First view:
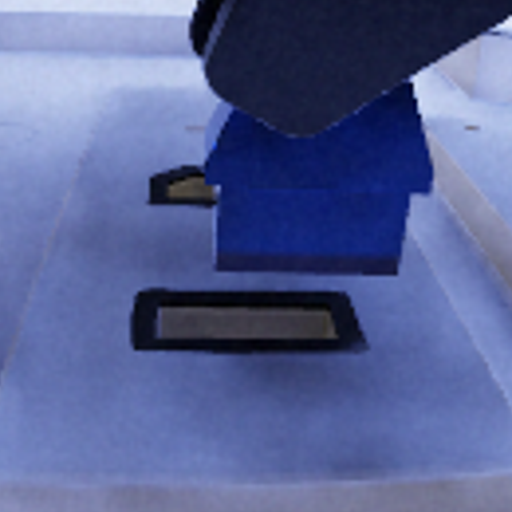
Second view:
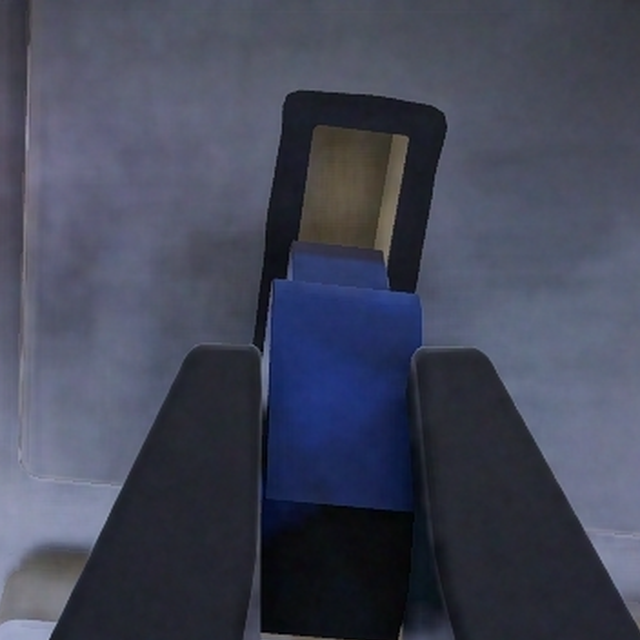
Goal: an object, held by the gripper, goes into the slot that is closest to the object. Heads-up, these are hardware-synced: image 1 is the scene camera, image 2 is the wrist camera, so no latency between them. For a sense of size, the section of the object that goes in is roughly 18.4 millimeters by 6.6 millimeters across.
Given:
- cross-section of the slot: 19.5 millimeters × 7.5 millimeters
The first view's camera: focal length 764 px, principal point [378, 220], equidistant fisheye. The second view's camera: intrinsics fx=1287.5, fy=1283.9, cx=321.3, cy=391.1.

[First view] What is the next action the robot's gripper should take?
Move the object 5.6 mm left and 0.6 mm to the far side. Then push it straight in.
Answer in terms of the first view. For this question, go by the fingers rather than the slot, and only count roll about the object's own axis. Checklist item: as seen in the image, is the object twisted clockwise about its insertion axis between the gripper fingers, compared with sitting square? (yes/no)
Yes
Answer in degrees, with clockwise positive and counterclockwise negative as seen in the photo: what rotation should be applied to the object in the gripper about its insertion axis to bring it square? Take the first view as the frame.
-6.1°
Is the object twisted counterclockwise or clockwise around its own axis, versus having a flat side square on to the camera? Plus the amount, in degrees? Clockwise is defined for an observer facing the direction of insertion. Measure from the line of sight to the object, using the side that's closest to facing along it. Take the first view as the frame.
Counterclockwise, 10.4°
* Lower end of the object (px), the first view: [303, 258]
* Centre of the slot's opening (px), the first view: [246, 319]
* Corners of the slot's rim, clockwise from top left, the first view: [157, 300], [329, 302], [340, 339], [154, 337]
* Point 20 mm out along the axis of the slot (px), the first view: [257, 142]
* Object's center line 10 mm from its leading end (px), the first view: [314, 166]
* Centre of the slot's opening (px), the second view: [344, 248]
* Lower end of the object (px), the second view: [320, 357]
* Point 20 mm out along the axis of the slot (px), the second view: [356, 371]
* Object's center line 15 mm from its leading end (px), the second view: [328, 469]
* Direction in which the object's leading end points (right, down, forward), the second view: [-0.03, -0.51, 0.86]
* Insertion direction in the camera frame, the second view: [-0.03, -0.50, 0.87]
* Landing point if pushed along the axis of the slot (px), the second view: [318, 308]
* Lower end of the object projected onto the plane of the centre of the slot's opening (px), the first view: [297, 326]
